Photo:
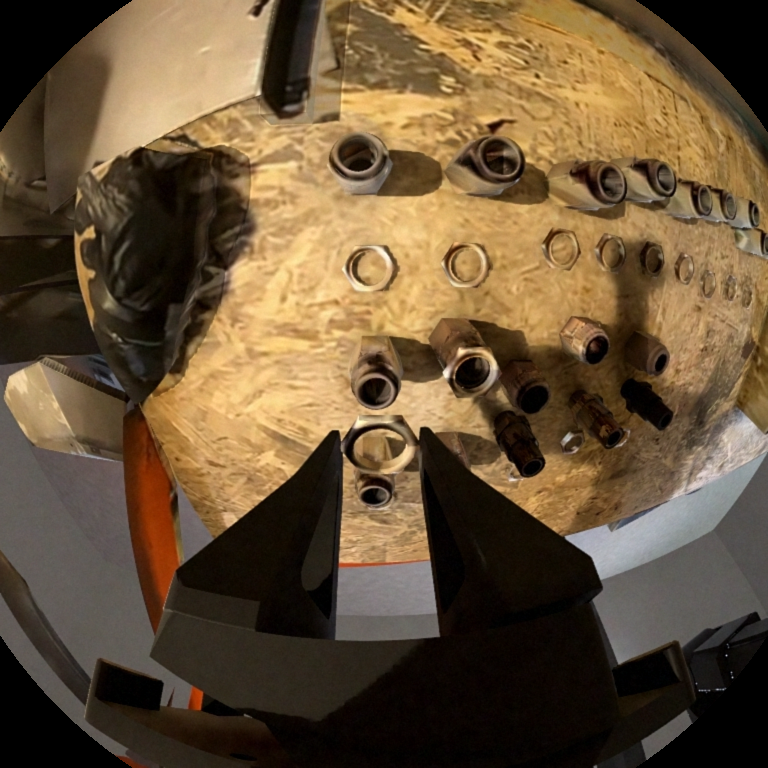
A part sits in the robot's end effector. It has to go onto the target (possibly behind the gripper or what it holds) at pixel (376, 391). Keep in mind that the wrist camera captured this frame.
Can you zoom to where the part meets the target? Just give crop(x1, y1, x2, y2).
crop(280, 330, 460, 510)
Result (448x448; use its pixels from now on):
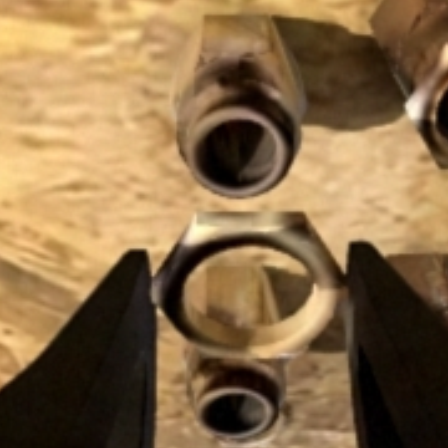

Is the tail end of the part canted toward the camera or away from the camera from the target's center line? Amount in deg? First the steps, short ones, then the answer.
Leading end at (249, 281)
10 mm back along its center line: (251, 329)
If it were straight, that would be at (252, 327)
The difference has a component of 1.7 px away from the camera
At about 5.4 px/mm, that's 1.7 / 5.4 = 0.3 mm
Its tail end leans asin(0.3 / 10) = 2° that way, so its leading end points toward the camera
So: 2° away

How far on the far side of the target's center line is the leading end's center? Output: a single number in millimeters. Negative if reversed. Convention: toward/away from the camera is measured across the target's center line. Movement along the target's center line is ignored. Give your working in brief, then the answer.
Leading end at (249, 281), target at (240, 152)
Gap along the axis ≈ 41.7 mm
Pushed straight on, it lands at (242, 143)
Its miss has a component of 8.5 px toward the camera
Scale that way ≈ 4.56 px/mm
Offset = 8.5 / 4.56 = 1.9 mm
So: -1.9
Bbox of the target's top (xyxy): [184, 102, 294, 199]
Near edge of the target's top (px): (237, 102)
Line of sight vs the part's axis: 41°
